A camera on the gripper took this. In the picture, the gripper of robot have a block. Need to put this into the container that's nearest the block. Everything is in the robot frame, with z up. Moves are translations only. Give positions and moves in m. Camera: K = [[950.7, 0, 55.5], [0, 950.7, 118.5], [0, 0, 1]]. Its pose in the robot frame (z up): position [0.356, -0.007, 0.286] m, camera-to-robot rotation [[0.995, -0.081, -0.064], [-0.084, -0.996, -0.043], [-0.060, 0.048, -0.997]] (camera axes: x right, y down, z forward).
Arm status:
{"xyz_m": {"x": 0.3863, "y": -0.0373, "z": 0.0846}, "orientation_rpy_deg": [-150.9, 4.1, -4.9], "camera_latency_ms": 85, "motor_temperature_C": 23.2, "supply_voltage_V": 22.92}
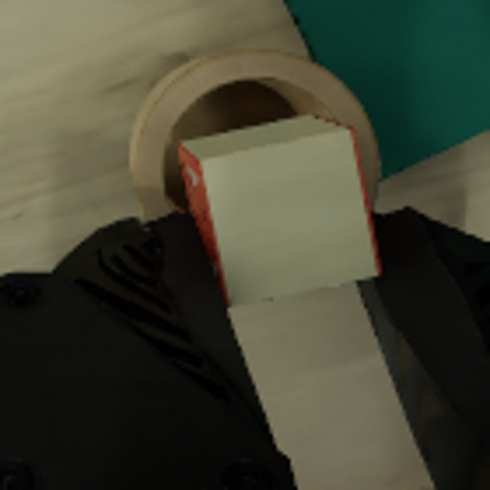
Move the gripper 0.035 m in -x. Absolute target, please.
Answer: {"x": 0.3513, "y": -0.0373, "z": 0.0846}
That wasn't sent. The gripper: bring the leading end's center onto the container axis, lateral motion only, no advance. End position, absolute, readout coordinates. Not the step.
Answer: {"x": 0.3893, "y": -0.0348, "z": 0.0846}
